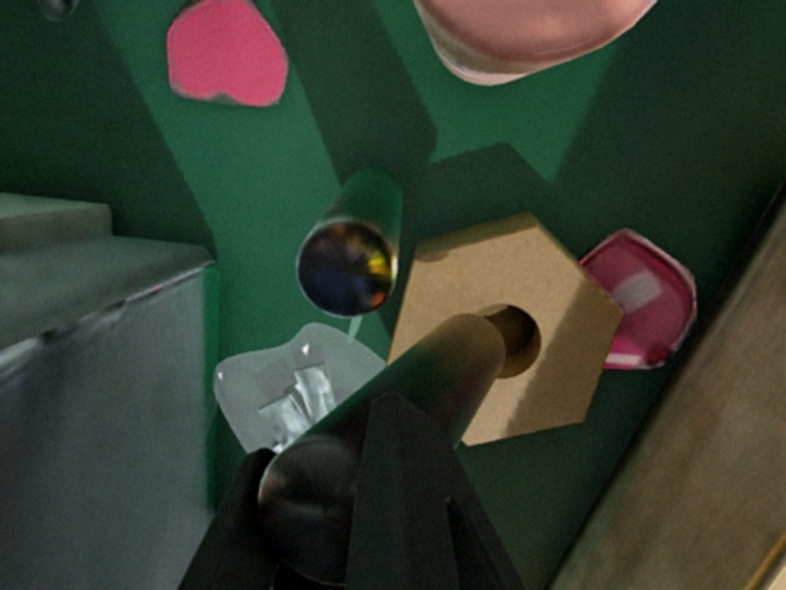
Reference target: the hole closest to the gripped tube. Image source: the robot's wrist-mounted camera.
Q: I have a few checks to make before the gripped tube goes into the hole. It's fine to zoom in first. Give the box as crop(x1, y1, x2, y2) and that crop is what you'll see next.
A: crop(270, 170, 640, 540)
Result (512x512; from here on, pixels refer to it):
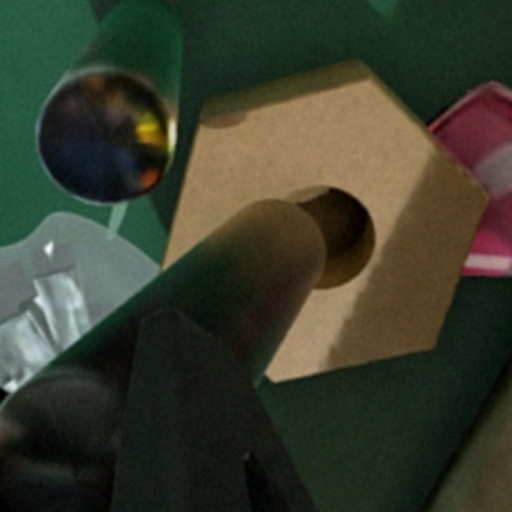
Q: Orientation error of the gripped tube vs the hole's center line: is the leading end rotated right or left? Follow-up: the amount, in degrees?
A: right, 10°
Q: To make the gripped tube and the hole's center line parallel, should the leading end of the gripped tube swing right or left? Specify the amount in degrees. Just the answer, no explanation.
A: left, 10°
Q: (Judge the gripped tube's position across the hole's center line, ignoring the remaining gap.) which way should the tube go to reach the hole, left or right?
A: right
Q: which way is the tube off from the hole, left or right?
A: left
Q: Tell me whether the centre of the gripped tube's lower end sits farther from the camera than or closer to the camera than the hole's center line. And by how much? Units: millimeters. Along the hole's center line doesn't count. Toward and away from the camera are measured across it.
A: closer, 8.4 mm
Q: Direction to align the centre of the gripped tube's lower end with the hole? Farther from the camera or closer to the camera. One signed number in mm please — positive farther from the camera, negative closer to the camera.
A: 8.4
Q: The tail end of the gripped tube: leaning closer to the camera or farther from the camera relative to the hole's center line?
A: closer
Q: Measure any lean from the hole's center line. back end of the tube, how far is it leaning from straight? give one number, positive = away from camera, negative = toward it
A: -9°
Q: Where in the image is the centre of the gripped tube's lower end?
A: (273, 249)
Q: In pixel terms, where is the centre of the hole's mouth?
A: (319, 238)
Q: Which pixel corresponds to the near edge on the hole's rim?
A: (314, 185)
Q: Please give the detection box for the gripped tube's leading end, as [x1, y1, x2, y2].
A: [222, 198, 326, 300]
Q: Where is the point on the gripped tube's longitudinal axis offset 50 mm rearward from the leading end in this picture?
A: (206, 327)
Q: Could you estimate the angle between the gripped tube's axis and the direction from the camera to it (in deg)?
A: 17°
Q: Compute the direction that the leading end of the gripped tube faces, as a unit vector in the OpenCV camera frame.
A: [0.29, -0.14, 0.95]
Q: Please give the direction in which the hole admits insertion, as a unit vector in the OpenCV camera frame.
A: [0.10, -0.28, 0.95]
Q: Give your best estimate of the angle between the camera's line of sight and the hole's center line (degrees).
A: 20°
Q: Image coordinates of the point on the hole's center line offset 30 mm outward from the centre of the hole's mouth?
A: (327, 294)
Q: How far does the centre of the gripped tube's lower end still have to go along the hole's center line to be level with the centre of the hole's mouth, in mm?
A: 26.8 mm
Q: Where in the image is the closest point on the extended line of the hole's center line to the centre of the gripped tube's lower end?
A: (326, 287)
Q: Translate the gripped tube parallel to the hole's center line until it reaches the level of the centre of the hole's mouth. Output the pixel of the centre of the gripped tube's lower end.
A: (273, 205)
